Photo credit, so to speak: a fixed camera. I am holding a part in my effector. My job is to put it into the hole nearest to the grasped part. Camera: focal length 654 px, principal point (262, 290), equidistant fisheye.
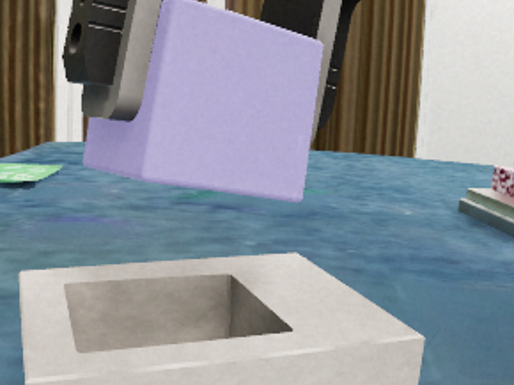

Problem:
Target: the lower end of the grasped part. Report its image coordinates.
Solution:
(186, 183)
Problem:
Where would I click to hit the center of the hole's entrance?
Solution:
(165, 305)
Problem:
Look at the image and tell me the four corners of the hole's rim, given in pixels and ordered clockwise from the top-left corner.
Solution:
(60, 283), (230, 271), (295, 331), (77, 353)
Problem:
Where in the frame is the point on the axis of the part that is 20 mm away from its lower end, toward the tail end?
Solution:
(201, 93)
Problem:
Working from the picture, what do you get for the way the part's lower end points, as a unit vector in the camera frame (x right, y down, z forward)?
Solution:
[-0.17, 0.97, 0.18]
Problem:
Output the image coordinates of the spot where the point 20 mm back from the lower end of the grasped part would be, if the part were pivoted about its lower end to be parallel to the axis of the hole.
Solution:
(188, 92)
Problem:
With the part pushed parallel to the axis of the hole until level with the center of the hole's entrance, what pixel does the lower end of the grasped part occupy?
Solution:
(184, 293)
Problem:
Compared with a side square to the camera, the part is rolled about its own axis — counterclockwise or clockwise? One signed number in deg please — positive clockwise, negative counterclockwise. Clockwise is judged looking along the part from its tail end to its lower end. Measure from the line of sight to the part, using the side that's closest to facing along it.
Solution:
-29.1
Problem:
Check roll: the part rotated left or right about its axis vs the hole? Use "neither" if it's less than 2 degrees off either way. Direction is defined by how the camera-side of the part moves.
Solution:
Right
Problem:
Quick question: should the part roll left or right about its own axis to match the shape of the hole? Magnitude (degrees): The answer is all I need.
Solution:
13.7 degrees left
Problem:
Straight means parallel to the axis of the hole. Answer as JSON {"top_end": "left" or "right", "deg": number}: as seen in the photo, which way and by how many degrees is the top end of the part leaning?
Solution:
{"top_end": "right", "deg": 8.3}
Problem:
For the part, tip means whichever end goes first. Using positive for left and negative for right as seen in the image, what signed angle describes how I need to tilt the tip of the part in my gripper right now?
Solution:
-8.3°
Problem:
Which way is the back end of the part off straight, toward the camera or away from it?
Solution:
Away from the camera, by 7.0°.
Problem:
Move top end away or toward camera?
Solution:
toward
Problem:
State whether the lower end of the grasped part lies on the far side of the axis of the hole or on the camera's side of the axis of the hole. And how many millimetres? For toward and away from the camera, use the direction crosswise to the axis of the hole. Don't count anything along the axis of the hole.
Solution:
8 mm to the far side
